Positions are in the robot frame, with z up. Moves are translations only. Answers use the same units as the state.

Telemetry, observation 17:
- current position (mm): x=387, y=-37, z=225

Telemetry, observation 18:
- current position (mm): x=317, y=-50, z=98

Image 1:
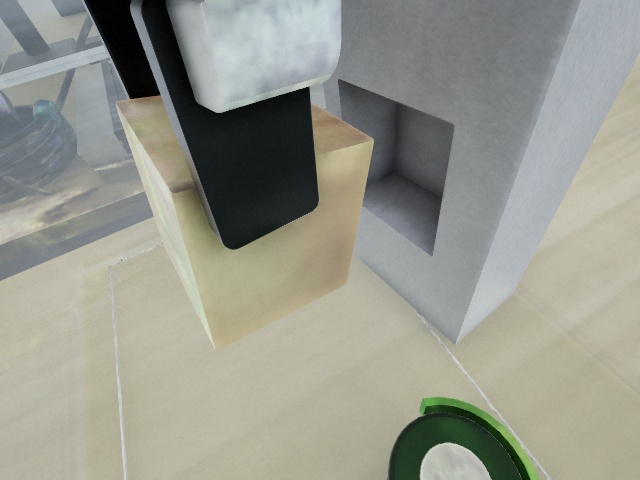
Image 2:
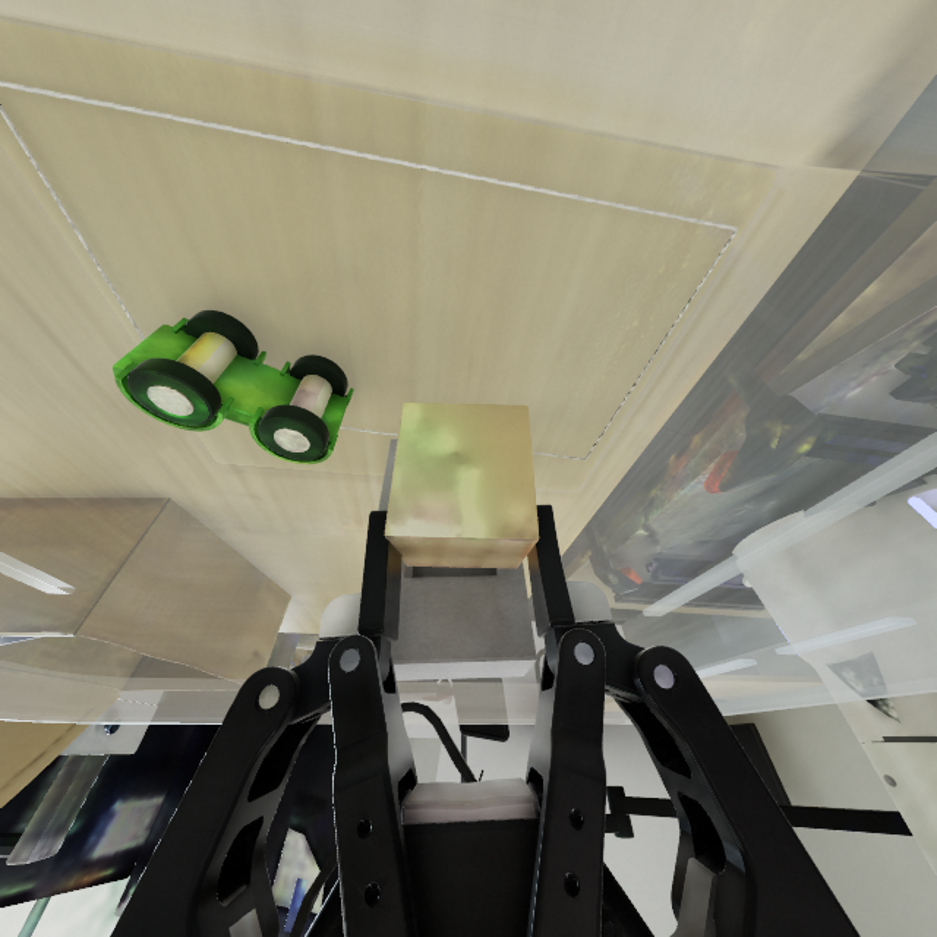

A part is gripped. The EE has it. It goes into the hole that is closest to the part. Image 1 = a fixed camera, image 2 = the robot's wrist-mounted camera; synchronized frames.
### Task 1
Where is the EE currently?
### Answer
x=317, y=-50, z=98

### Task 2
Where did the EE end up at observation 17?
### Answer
x=387, y=-37, z=225
